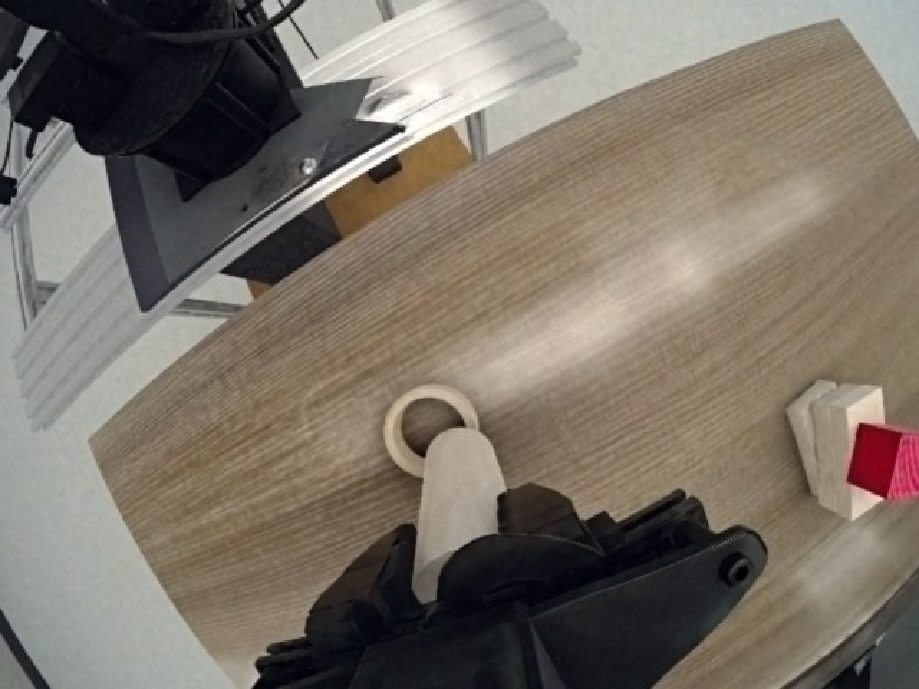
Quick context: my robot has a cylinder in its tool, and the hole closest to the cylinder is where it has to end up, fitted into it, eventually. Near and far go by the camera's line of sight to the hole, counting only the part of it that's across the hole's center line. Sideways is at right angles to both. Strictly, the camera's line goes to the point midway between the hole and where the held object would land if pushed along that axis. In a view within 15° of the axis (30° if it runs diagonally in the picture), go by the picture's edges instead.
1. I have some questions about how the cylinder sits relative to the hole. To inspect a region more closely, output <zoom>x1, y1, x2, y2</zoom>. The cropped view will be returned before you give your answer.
<zoom>360, 340, 590, 570</zoom>
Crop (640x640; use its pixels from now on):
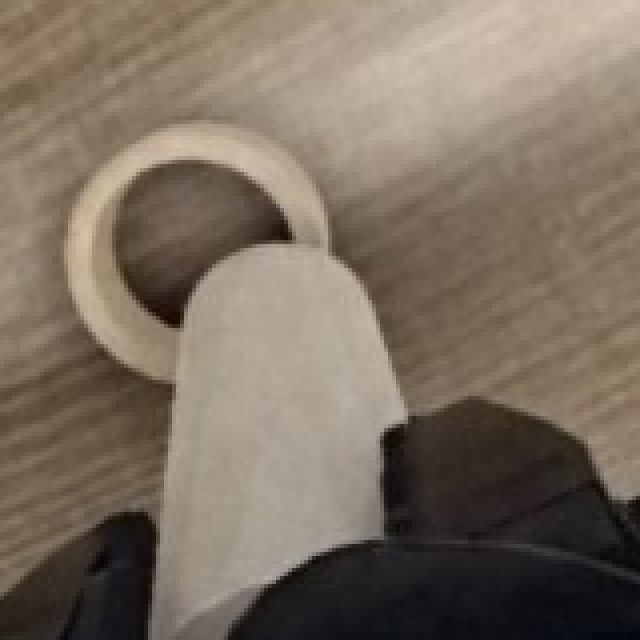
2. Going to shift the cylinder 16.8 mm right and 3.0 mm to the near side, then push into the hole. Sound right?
No. That move goes the wrong way. Tilt the cylinder's back end 8.7° left, pivoting on its leading end. Shift the cylinder 16.8 mm left and 3.0 mm to the near side. Then slide it straight in.
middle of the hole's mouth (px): [192, 263]
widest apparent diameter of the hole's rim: 208 px
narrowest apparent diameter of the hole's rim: 198 px
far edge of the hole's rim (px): [148, 350]
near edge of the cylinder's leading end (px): [322, 250]
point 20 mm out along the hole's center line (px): [169, 293]
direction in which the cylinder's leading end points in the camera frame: [-0.03, -0.10, 0.99]
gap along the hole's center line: 2.7 mm
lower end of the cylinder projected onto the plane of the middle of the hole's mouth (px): [280, 328]
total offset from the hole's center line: 17.1 mm
